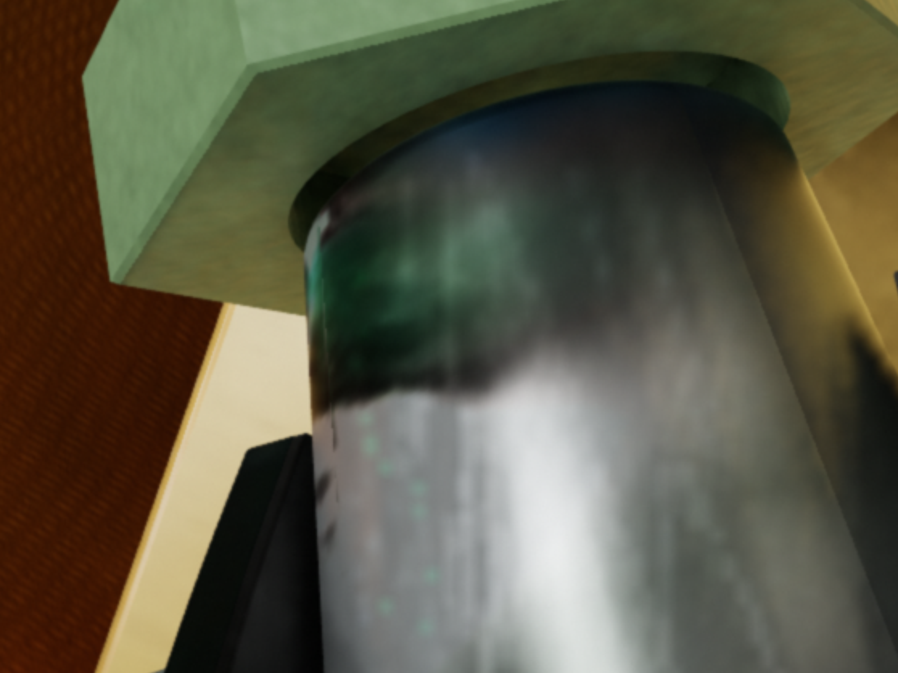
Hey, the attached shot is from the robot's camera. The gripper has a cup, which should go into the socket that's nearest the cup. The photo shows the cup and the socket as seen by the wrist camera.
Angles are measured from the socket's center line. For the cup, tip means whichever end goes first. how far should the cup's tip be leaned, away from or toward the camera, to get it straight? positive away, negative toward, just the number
-5°

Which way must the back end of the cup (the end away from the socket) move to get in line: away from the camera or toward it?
Away from the camera

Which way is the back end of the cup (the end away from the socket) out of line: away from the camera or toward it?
Toward it
